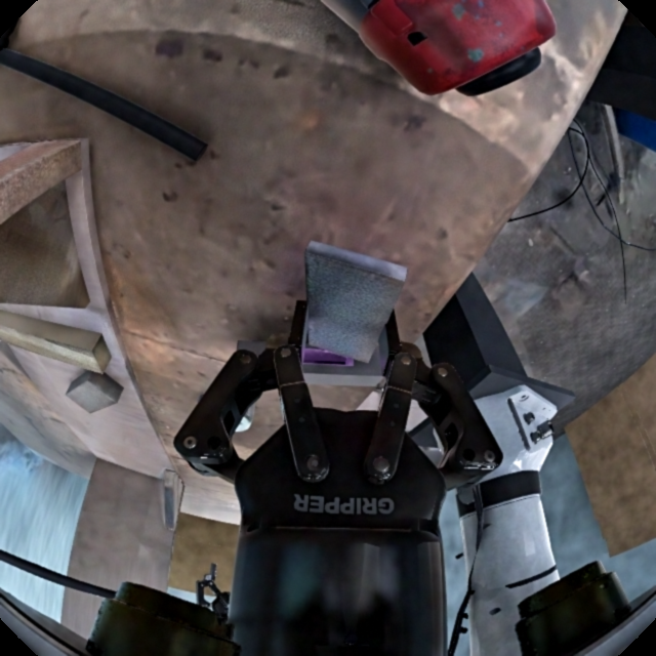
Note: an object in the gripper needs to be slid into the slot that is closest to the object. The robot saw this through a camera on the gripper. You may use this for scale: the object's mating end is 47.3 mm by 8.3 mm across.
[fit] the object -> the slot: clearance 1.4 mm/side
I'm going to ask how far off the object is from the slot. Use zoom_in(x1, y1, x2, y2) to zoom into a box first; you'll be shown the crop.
zoom_in(230, 230, 400, 400)
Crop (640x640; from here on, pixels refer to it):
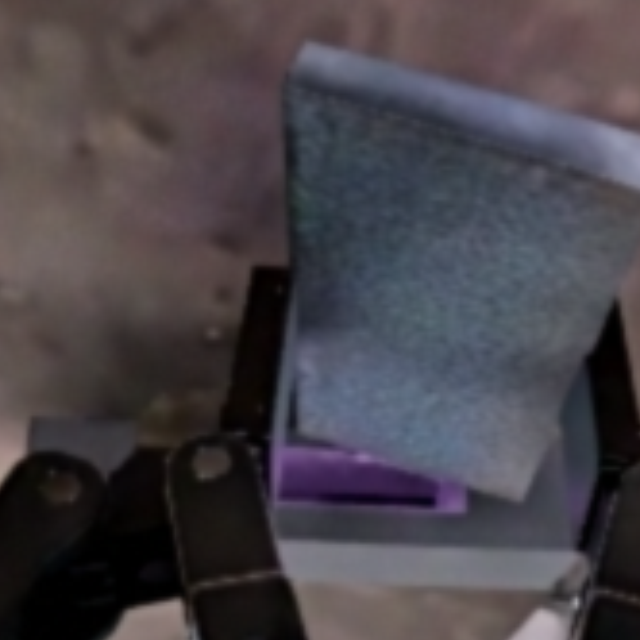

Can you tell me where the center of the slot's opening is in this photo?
x=329, y=477

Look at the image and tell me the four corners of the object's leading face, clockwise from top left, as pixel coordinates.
x=310, y=401, x=530, y=467, x=521, y=503, x=297, y=436

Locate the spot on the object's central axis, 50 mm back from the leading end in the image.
x=438, y=338

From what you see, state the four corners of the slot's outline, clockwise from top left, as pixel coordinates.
x=213, y=446, x=449, y=457, x=448, y=508, x=208, y=497

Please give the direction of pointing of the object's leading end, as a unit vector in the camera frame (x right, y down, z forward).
[-0.04, 0.43, 0.90]

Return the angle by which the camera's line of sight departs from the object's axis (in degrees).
22°

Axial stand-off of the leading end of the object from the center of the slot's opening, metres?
Can't tell exactly from this far: probably 0.000 to 0.016 m. A closer look would help.

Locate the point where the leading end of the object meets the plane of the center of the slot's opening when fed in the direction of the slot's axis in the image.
x=411, y=467

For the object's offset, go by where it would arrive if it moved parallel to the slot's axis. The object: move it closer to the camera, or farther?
Closer

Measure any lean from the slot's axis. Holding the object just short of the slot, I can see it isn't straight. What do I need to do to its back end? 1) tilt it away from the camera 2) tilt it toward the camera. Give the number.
2

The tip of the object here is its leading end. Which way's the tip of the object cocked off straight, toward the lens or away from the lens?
Toward

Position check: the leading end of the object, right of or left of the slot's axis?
Right

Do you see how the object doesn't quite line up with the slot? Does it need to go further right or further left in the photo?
It needs to go further left.

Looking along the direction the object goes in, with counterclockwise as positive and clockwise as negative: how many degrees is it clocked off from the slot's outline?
-15°
